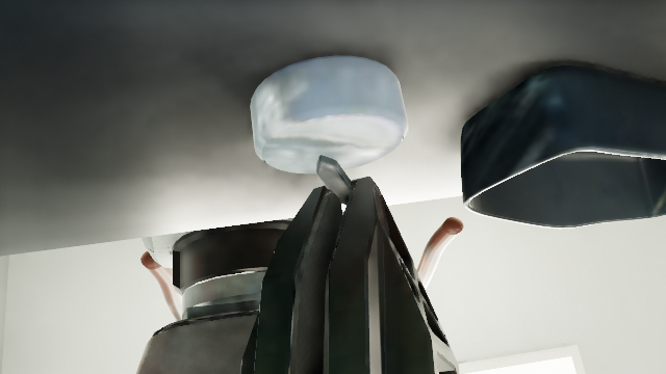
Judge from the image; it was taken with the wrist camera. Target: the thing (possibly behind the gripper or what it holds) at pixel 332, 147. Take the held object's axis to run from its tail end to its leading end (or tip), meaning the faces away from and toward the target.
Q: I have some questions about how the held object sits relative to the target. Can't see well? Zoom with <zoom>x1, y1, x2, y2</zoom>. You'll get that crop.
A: <zoom>130, 0, 450, 320</zoom>
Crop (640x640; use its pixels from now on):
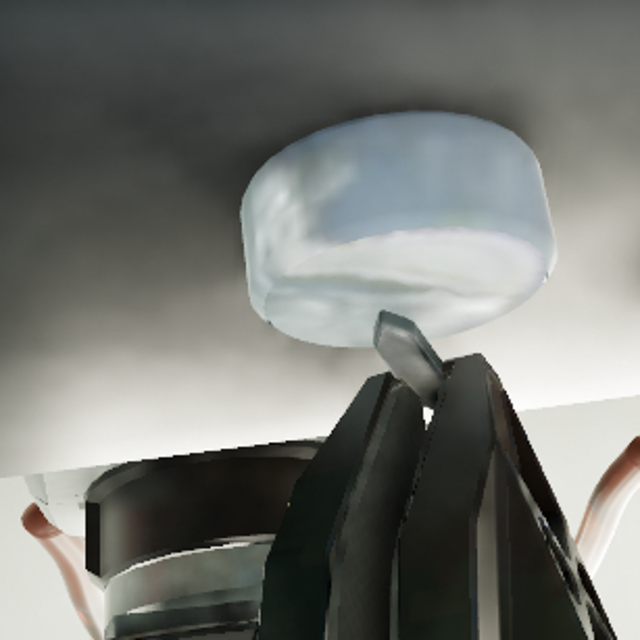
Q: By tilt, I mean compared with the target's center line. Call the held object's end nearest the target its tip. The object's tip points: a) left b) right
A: b
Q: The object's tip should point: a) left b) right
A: a
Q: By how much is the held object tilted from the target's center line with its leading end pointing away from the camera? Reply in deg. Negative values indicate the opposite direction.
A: 15
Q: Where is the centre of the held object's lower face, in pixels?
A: [412, 356]
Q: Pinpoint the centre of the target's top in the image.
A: [406, 295]
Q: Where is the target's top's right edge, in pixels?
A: [556, 271]
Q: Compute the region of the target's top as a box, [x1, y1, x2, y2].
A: [255, 222, 555, 350]
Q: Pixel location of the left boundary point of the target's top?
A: [257, 318]
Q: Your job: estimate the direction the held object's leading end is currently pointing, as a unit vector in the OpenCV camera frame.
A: [0.01, -0.84, 0.55]
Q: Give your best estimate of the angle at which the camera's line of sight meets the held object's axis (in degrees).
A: 56°
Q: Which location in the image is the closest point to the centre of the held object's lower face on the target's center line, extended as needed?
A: [416, 356]
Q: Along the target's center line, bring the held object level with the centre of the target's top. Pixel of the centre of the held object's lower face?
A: [402, 294]
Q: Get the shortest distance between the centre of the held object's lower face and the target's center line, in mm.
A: 0.6 mm
